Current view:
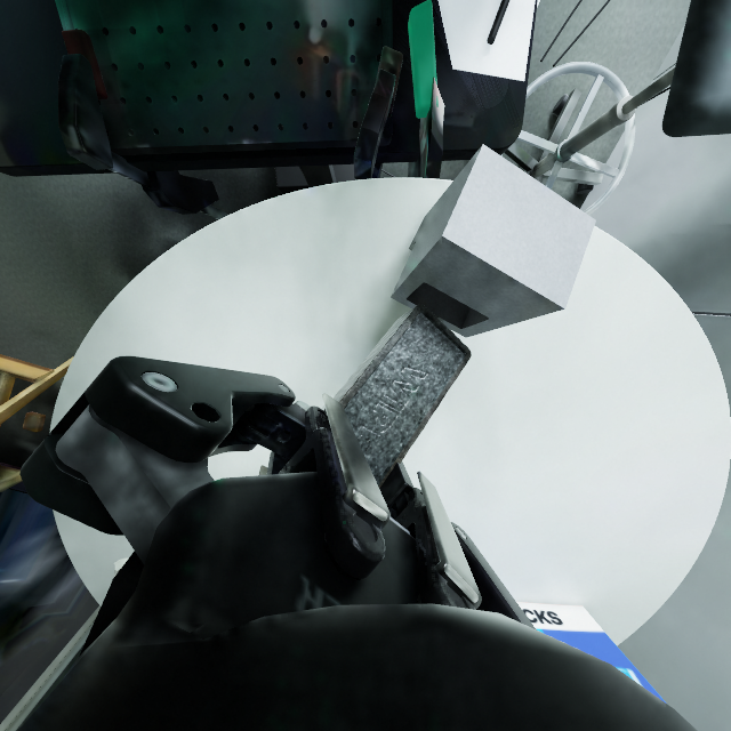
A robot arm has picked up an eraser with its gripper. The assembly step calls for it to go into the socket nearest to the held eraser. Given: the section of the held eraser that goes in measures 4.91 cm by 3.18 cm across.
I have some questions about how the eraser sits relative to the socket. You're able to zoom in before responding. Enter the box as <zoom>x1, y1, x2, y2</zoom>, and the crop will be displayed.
<zoom>250, 220, 540, 510</zoom>
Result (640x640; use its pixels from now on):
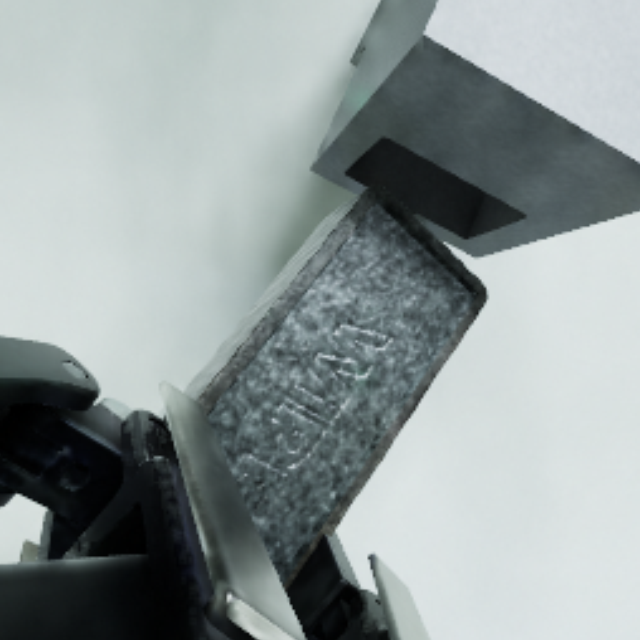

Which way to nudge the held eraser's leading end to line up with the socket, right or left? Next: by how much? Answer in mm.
Left, 0.2 mm

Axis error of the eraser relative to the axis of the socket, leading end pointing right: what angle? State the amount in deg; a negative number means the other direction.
12

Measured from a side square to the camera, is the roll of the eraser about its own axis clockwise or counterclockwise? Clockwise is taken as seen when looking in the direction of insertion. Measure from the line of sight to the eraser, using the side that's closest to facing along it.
Clockwise

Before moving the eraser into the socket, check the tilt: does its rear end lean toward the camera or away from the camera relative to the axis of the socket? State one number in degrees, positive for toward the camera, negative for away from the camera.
11

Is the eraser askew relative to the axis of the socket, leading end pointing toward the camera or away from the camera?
Away

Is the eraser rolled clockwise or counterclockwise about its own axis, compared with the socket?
Clockwise

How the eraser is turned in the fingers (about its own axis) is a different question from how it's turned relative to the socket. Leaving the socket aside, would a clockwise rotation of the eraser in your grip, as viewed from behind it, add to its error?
Yes

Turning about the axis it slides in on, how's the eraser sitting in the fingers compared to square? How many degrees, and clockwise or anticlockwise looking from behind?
3 degrees clockwise
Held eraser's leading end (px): (407, 247)
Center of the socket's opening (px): (429, 193)
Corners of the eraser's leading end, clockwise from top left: (333, 213), (381, 179), (492, 287), (428, 302)
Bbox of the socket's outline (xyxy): [342, 135, 530, 240]
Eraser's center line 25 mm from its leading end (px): (363, 307)
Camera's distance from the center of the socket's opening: 18.2 cm
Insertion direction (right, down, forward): [0.41, -0.90, 0.13]
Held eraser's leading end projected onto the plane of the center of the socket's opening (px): (430, 193)
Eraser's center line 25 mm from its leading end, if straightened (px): (376, 320)
